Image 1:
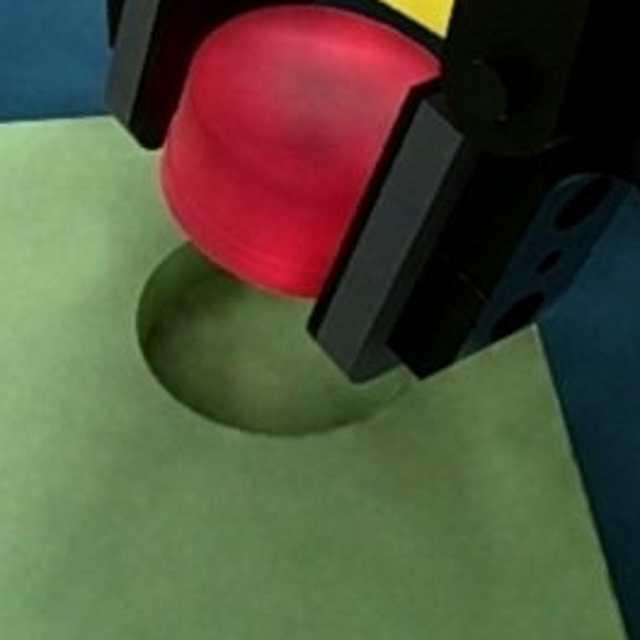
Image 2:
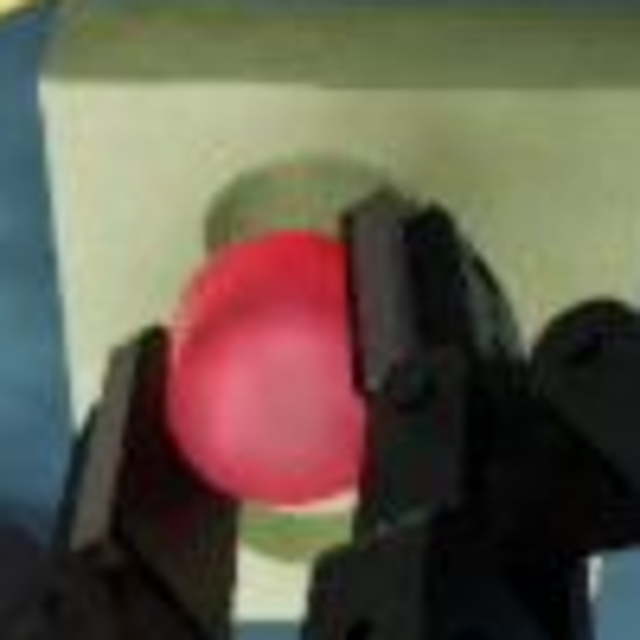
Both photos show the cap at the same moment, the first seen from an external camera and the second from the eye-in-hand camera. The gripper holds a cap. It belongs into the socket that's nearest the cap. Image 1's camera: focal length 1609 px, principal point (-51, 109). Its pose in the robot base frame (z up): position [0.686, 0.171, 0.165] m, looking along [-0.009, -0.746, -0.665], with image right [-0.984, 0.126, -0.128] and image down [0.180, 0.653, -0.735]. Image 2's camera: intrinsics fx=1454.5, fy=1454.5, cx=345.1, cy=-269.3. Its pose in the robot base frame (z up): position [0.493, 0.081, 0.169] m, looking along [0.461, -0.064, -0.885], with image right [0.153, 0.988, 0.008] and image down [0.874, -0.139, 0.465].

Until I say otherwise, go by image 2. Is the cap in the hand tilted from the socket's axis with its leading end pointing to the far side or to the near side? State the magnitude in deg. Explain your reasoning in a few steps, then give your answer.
Leading end at (289, 330)
10 mm back along its center line: (289, 381)
If it were straight, that would be at (287, 396)
The difference has a component of 12.6 px to the near side
At about 5.4 px/mm, that's 12.6 / 5.4 = 2.3 mm
Its tail end leans asin(2.3 / 10) = 13° that way, so its leading end points to the far side
Final answer: 13° to the far side
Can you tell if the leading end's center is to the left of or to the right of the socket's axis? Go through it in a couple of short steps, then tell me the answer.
Leading end at (289, 330), socket at (315, 239)
Gap along the axis ≈ 17.6 mm
Pushed straight in, it lands at (293, 227)
Its miss has a component of 22.5 px left
Scale that way ≈ 7.03 px/mm
Offset = 22.5 / 7.03 = 3.2 mm
Final answer: left
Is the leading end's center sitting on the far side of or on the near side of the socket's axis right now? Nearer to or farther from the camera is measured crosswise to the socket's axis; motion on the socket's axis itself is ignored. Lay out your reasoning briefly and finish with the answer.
Image 2: leading end at (289, 330), socket at (315, 239)
Image 1: leading end at (297, 192), socket at (276, 320)
Let g be the gap along the axis, d the offset away from image 2's camera, and s the offset to the right in image 2
s ≈ -3.2 mm
In image 2 it looks 11.2 mm out along the axis: 0.73 g + 0.68 d + 0.01 s = 11.2
In image 1 it looks 2.0 mm across the axis (right is positive): -0.99 d + 0.1 s = 2.0
Solving: g = 17.6 mm, d = -2.3 mm
Final answer: near side
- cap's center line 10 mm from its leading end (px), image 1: (321, 127)
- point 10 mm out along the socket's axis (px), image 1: (277, 261)
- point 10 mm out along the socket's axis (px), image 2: (314, 296)
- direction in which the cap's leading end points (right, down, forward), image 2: [-0.03, -0.25, 0.97]
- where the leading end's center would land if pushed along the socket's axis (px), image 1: (294, 298)
